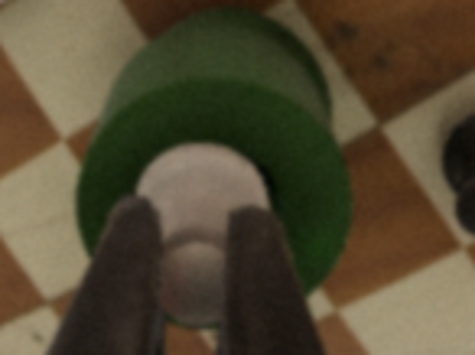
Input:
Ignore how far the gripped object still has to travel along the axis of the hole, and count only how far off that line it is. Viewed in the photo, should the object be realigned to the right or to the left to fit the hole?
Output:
Right

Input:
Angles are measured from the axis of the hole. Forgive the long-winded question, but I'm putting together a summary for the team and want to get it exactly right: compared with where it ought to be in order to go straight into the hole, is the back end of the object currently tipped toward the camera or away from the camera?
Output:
Away

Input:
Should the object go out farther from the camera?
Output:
Yes

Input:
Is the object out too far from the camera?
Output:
No

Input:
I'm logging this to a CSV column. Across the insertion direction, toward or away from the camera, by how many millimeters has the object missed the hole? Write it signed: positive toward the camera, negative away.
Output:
1.7
